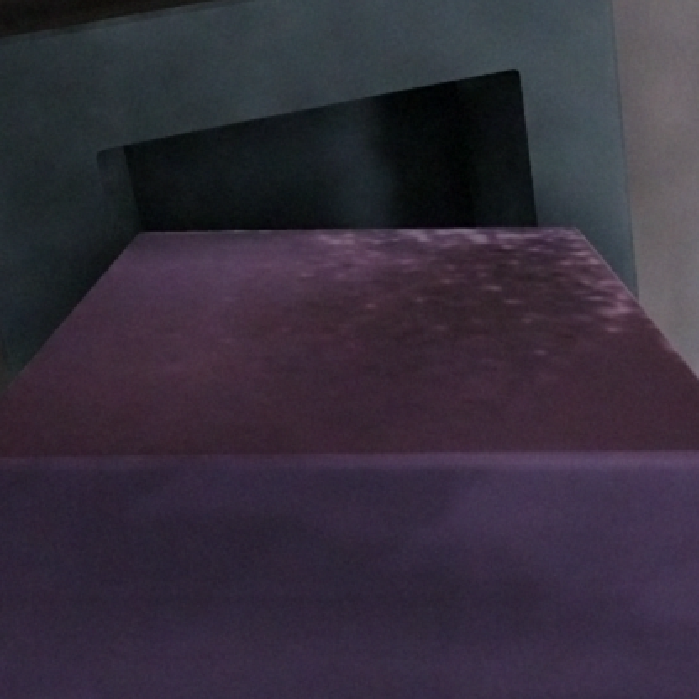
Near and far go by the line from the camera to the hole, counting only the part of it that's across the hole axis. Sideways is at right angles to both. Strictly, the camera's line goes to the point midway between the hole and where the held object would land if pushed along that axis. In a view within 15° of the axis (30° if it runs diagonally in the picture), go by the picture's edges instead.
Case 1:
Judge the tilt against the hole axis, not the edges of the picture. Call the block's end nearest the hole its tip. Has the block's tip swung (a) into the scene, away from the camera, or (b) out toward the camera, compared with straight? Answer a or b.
a
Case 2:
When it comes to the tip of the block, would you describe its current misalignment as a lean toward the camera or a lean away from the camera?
Away
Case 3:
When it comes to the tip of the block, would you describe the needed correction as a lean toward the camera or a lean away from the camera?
Toward
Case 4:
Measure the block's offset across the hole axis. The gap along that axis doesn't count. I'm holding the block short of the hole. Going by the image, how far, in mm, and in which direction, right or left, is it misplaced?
4.3 mm, left
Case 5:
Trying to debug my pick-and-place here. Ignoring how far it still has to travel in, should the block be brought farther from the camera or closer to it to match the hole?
Closer
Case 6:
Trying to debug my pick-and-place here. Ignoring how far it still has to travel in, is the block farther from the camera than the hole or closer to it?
Farther
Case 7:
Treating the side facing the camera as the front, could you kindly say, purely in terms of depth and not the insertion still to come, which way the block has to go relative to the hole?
Toward the front
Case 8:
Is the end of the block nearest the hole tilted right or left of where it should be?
right
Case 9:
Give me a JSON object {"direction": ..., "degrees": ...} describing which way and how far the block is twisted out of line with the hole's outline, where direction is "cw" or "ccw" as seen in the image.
{"direction": "cw", "degrees": 8}
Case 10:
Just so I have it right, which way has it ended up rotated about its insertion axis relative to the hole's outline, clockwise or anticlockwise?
Clockwise
